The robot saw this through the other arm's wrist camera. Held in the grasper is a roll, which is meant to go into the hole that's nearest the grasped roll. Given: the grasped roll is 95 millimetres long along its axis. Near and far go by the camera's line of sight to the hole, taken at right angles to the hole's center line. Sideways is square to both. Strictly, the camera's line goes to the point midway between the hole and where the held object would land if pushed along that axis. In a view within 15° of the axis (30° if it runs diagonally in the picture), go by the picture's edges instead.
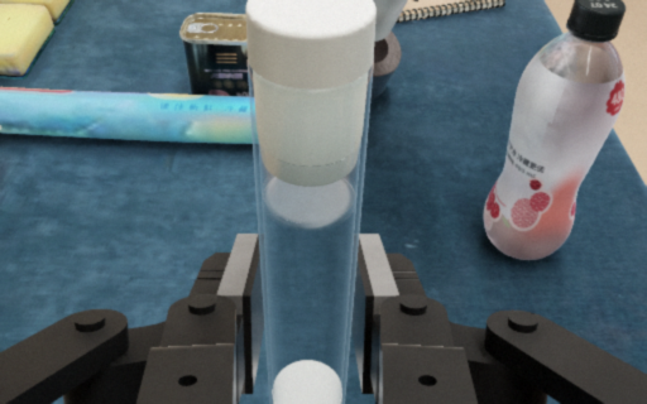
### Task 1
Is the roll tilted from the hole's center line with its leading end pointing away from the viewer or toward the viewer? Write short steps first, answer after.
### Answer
If it were straight, the roll would be seen about 47° from end-on
It's seen about 39° from end-on
Its tail end leans 47 - 39 = 8° toward the viewer, so its leading end points away from the viewer
Answer: away
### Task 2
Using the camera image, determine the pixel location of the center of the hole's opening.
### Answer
[365, 44]
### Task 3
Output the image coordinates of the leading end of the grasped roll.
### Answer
[368, 21]
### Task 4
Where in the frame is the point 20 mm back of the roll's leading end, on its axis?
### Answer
[374, 9]
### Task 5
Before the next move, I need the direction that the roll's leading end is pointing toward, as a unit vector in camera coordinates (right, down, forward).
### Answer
[-0.23, 0.33, 0.92]
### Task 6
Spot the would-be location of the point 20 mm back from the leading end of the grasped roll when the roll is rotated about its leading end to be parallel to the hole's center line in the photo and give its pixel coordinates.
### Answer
[375, 7]
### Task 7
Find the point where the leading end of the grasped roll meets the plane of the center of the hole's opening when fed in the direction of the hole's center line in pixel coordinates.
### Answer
[358, 41]
